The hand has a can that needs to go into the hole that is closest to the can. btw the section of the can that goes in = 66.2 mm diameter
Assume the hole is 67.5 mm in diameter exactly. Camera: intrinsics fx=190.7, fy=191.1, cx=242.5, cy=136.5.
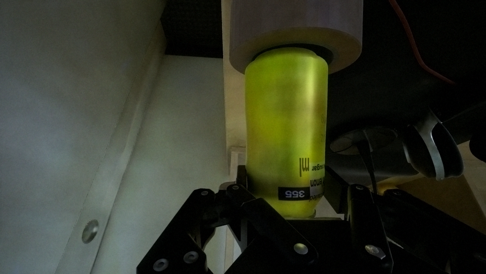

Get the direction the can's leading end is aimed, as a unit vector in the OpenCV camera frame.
[0.02, -1.00, -0.01]
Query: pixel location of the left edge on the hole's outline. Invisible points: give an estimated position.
(251, 65)
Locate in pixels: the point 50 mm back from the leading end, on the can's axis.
(283, 121)
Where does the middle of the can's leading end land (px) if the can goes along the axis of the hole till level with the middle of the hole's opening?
(284, 60)
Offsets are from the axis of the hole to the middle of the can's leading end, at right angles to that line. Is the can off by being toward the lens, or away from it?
Toward the lens, 5.6 mm.
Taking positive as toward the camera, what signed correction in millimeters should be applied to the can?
-5.6 mm
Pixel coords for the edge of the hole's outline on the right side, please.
(332, 60)
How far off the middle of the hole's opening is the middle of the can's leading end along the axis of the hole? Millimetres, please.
0.1 mm
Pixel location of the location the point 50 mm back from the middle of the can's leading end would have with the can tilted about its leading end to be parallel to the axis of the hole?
(283, 121)
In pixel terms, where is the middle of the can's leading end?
(284, 60)
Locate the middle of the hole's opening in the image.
(290, 63)
